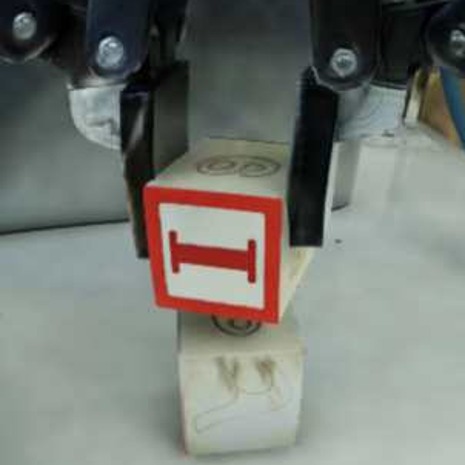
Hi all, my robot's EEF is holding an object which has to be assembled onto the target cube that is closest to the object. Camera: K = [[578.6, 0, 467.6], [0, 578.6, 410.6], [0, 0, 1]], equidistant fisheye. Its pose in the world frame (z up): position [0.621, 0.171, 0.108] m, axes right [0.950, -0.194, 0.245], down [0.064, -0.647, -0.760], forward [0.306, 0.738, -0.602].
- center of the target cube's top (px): (236, 318)
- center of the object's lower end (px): (238, 278)
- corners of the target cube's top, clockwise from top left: (177, 290), (287, 287), (306, 350), (176, 357)
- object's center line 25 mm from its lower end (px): (237, 181)
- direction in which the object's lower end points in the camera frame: [-0.20, 0.70, 0.69]
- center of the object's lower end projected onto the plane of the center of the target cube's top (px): (237, 318)
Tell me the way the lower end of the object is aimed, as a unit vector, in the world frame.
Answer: [0.06, 0.09, -0.99]
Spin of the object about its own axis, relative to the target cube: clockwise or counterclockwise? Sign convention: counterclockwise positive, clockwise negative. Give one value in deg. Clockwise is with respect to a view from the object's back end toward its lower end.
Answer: -25
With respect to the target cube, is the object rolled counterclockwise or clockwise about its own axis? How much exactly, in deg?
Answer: clockwise, 25°
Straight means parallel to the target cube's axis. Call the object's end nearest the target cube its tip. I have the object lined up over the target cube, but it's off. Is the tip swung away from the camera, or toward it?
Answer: Away from the camera.
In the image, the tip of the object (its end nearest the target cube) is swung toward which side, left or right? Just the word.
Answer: right
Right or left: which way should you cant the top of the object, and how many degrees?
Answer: Right, 4 degrees
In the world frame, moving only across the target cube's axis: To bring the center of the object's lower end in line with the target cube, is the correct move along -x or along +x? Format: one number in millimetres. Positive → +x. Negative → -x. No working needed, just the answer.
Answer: -0.1
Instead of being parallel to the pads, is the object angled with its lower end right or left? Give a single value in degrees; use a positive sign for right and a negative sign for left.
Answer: 0
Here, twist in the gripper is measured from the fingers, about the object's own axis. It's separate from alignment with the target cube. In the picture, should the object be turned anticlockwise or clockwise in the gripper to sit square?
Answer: anticlockwise
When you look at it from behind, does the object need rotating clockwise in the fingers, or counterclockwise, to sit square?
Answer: counterclockwise
